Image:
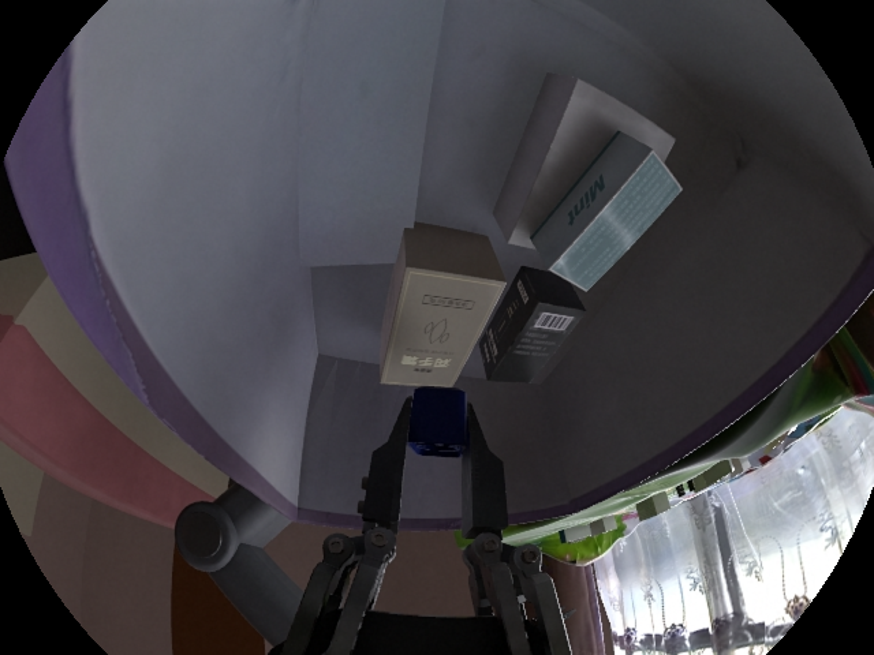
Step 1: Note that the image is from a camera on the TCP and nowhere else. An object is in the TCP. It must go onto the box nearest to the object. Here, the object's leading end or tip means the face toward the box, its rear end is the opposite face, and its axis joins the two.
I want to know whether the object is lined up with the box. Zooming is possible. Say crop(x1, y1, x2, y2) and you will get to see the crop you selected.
crop(330, 190, 600, 460)
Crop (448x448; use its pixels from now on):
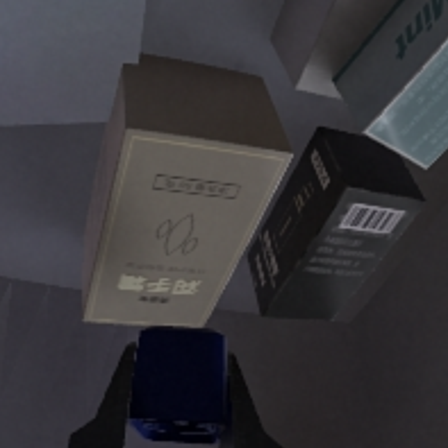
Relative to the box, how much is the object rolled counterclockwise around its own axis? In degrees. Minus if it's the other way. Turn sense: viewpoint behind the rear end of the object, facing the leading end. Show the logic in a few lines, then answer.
Across its leading end, its midline runs from (144, 347) to (224, 352)
Matched to the box, that would run from (145, 344) to (221, 355)
So it's rolled about 17° counterclockwise
So: 17
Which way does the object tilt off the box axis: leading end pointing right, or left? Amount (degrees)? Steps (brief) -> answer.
Leading end at (184, 350)
20 mm back along its center line: (179, 417)
If it were straight, that would be at (191, 412)
The difference has a component of 13.4 px left
At about 3.63 px/mm, that's 13.4 / 3.63 = 3.7 mm
Its rear end leans asin(3.7 / 20) = 11° that way, so its leading end points right
So: right, 11°
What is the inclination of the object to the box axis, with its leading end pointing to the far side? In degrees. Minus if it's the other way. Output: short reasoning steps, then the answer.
If it were straight, the object would be seen about 61° from end-on
It's seen about 74° from end-on
Its rear end leans 74 - 61 = 13° to the far side, so its leading end points to the near side
So: -13
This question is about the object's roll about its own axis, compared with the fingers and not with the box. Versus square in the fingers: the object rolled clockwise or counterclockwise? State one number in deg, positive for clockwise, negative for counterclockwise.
-7
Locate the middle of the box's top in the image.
(172, 251)
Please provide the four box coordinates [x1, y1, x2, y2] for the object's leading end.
[136, 321, 228, 371]
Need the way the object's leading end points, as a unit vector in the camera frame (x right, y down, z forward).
[0.07, -0.87, 0.49]
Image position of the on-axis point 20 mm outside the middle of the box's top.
(178, 300)
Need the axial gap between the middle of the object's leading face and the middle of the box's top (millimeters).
37.6 mm
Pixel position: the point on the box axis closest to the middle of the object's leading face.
(184, 349)
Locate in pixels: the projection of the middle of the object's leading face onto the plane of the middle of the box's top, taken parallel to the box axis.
(172, 252)
